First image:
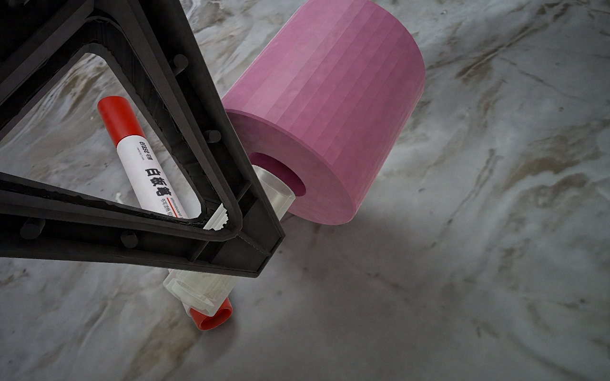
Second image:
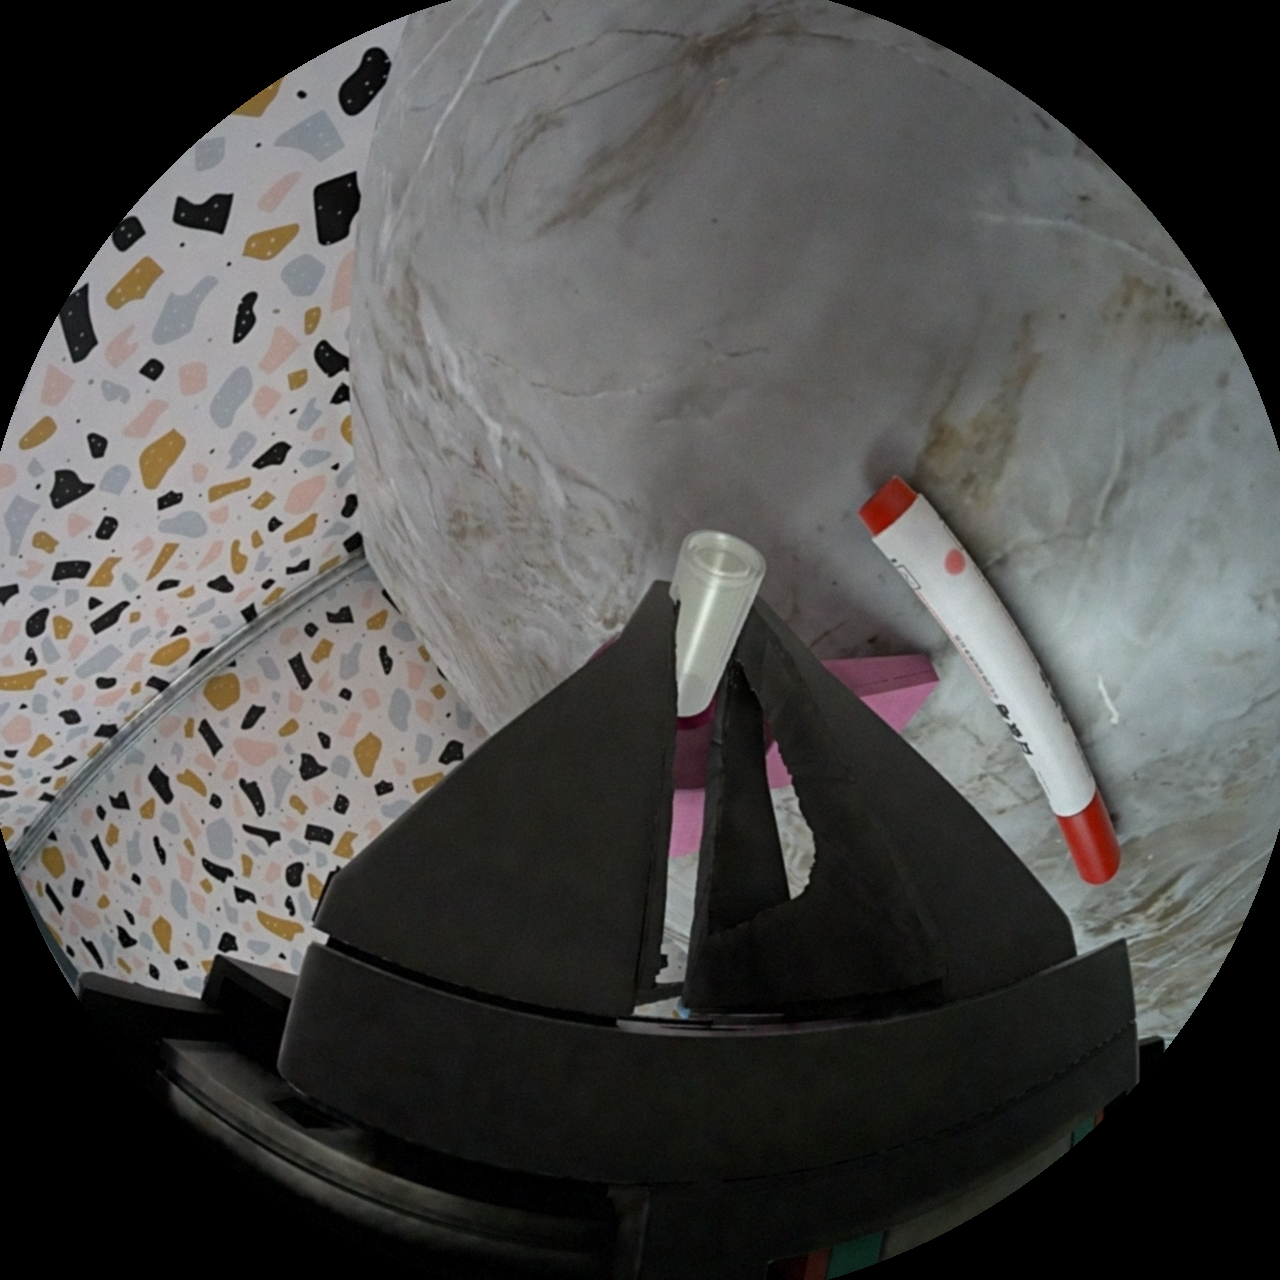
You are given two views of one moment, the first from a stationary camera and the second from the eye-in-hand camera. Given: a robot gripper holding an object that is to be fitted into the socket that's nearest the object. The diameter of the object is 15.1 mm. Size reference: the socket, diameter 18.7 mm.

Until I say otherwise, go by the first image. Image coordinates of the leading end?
[272, 182]
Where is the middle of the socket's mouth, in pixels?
[276, 175]
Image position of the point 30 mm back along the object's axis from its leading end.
[203, 277]
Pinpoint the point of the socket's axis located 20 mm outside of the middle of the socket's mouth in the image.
[234, 236]
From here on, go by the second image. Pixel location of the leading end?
[678, 688]
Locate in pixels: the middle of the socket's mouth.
[679, 695]
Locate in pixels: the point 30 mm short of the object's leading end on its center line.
[714, 582]
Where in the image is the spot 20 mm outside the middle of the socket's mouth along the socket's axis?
[688, 632]
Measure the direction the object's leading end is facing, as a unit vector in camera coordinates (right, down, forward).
[-0.15, 0.69, 0.71]
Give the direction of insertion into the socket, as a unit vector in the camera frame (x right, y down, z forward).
[-0.02, 0.68, 0.73]
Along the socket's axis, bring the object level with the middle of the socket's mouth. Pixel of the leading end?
[677, 694]
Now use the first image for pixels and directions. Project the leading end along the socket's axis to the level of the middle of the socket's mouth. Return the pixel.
[277, 175]
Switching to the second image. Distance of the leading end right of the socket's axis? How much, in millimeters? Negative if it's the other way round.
-0.4
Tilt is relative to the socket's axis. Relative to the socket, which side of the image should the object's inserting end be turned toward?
Right
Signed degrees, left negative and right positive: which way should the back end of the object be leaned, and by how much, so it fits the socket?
-7°
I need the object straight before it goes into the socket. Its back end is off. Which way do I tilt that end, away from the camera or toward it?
Toward the camera.
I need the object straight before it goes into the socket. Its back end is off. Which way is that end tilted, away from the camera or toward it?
Away from the camera.
